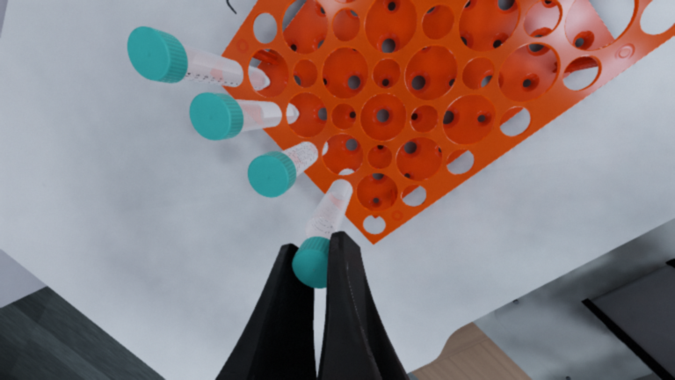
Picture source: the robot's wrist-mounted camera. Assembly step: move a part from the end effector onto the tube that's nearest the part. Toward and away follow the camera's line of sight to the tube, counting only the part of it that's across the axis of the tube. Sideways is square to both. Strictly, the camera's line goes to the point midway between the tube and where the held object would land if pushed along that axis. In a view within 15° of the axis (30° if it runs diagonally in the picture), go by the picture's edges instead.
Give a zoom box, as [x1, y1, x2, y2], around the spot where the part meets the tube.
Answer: [270, 210, 370, 310]
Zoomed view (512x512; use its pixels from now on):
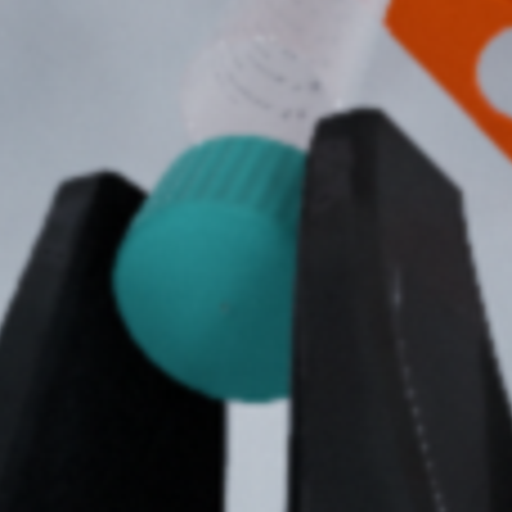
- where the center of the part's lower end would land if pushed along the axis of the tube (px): [281, 188]
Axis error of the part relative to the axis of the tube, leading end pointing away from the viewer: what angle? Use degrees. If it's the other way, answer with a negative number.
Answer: -5
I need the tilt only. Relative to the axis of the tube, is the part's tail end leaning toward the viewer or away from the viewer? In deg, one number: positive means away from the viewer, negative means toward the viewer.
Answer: +5
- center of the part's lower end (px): [262, 233]
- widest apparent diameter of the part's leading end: 232 px
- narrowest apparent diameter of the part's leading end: 179 px
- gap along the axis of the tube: 7.6 mm
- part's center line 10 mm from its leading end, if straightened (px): [234, 301]
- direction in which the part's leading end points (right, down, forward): [0.25, -0.37, 0.90]
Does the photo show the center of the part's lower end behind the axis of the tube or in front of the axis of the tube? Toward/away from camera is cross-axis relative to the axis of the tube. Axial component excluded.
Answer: behind
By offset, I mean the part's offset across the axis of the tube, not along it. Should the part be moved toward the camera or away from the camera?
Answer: toward the camera
